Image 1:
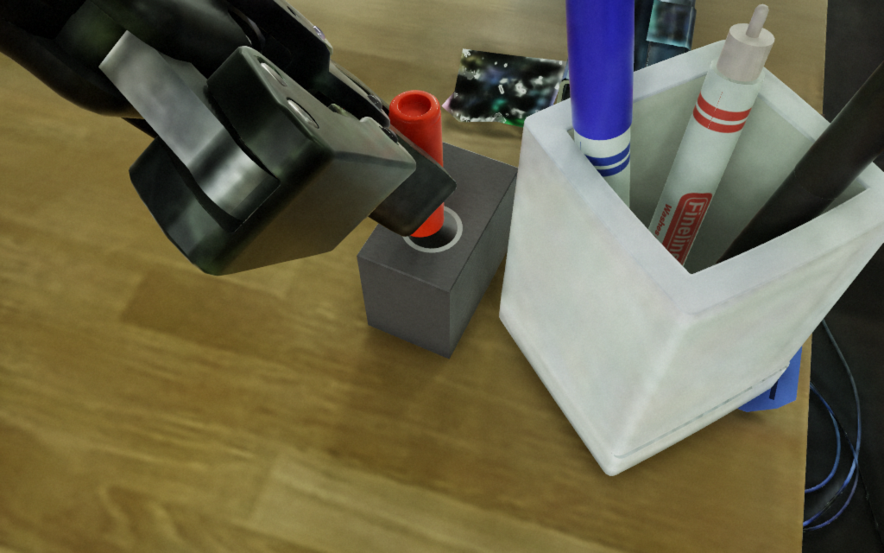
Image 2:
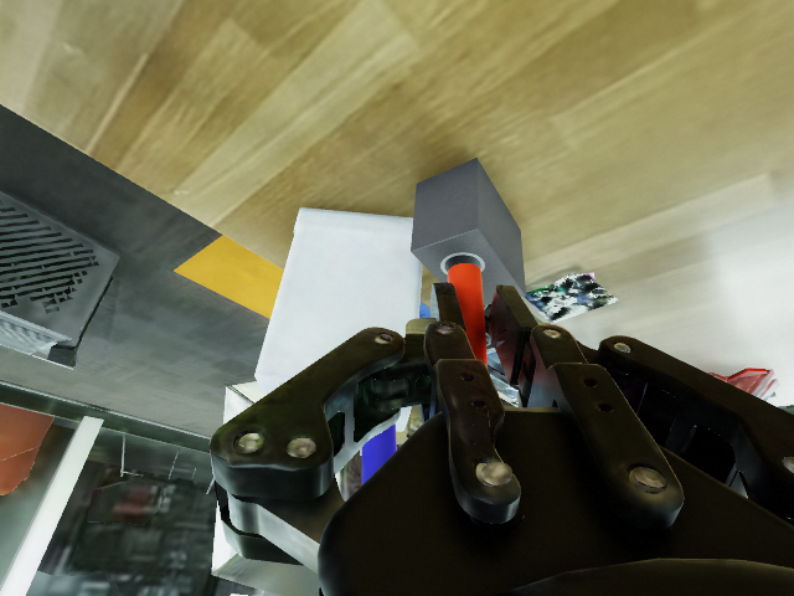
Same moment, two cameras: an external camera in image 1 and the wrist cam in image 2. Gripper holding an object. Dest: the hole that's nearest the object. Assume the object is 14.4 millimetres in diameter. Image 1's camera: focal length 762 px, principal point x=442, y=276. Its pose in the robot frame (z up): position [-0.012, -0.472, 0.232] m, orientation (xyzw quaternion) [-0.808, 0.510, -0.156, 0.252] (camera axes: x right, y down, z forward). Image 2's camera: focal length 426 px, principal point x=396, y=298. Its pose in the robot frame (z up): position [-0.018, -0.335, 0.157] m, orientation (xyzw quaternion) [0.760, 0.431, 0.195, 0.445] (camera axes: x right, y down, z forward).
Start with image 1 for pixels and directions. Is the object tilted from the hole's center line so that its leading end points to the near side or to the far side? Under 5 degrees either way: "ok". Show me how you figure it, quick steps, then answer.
Leading end at x=420, y=219
30 mm back along its center line: x=416, y=147
If it were straight, that would be at x=417, y=151
The difference has a component of 4.2 px to the far side
At about 2.65 px/mm, that's 4.2 / 2.65 = 1.6 mm
Its tail end leans asin(1.6 / 30) = 3° that way, so its leading end points to the near side
Answer: ok
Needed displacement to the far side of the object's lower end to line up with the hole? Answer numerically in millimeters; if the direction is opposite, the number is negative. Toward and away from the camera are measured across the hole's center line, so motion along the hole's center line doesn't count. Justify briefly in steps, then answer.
Image 1: leading end at x=420, y=219, hole at x=431, y=227
Image 2: leading end at x=464, y=272, hole at x=462, y=266
Let g be the gap along the axis, d the offset away from image 1's camera, and s the offset to the right in image 1
s ≈ -3.4 mm
In image 1 it looks 2.5 mm out along the axis: 0.62 g + 0.79 d + 0.01 s = 2.5
In image 2 it looks 0.7 mm across the axis (right is positive): 0.81 d - 0.58 s = 0.7
Solving: g = 6.1 mm, d = -1.6 mm
Answer: +1.6
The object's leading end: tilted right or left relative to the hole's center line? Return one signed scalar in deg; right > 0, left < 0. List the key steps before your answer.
Leading end at x=420, y=219
30 mm back along its center line: x=416, y=147
If it were straight, that would be at x=417, y=151
The difference has a component of 0.7 px left
At about 3.62 px/mm, that's 0.7 / 3.62 = 0.2 mm
Its tail end leans asin(0.2 / 30) = 0° that way
Answer: 0
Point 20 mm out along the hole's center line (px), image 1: x=430, y=185
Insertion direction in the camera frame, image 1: [0.00, 0.57, 0.82]
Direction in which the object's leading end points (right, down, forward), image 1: [0.01, 0.61, 0.79]
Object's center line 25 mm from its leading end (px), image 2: x=466, y=324
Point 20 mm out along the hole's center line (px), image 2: x=462, y=304
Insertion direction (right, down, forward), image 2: [0.09, -0.85, 0.53]
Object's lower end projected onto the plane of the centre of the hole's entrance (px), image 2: x=464, y=261
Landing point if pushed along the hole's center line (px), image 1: x=421, y=232
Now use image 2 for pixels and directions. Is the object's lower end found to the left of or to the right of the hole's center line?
Right
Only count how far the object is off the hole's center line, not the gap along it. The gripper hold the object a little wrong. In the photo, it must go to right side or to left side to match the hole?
Left side
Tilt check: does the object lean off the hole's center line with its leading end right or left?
Left
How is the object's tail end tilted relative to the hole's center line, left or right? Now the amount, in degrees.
Right, 3 degrees
